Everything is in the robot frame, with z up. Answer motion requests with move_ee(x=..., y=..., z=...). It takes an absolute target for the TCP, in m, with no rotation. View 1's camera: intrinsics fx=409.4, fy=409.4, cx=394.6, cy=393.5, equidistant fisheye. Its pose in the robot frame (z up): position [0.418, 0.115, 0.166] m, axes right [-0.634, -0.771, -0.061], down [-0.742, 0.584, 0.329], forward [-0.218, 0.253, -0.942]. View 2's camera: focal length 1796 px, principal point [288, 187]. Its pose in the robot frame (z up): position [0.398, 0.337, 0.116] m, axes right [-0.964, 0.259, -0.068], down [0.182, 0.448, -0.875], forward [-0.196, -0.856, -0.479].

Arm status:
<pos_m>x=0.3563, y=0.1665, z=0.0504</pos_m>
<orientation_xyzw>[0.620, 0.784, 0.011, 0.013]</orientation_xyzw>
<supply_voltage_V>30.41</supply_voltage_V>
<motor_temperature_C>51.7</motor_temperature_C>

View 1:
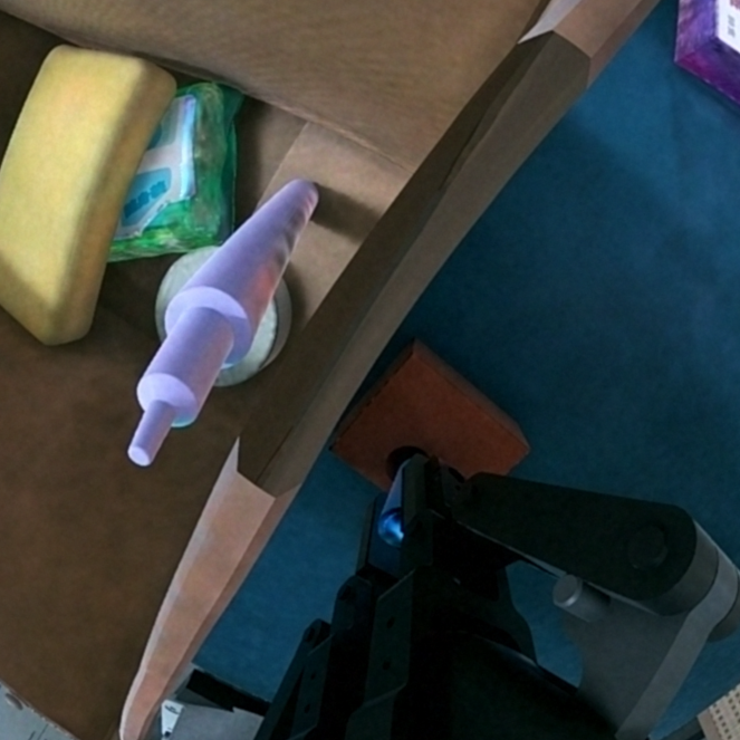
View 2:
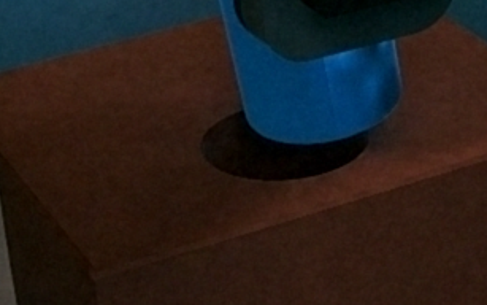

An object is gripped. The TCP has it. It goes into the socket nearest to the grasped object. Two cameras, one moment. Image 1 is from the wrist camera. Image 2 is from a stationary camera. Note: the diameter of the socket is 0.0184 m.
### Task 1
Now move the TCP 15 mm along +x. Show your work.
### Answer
Now at x=0.3563, y=0.1665, z=0.0504
Move by x=0.0150, y=0.0000, z=0.0000
x: 0.3563 + 0.0150 = 0.3713
y: 0.1665 + 0.0000 = 0.1665
z: 0.0504 + 0.0000 = 0.0504
Answer: move_ee(x=0.3713, y=0.1665, z=0.0504)
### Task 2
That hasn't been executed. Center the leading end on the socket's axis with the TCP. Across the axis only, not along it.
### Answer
move_ee(x=0.3614, y=0.1683, z=0.0504)
